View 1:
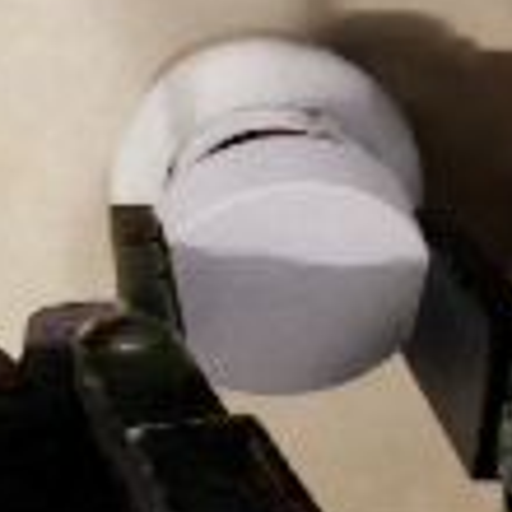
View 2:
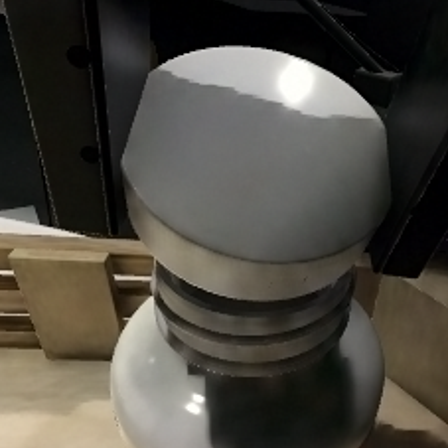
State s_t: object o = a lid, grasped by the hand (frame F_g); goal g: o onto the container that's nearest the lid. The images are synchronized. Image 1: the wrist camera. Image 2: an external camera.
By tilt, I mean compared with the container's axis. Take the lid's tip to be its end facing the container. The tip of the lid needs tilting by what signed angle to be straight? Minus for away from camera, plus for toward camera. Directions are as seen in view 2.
+25.6°
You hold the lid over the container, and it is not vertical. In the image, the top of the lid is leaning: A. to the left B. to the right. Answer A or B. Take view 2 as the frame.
B
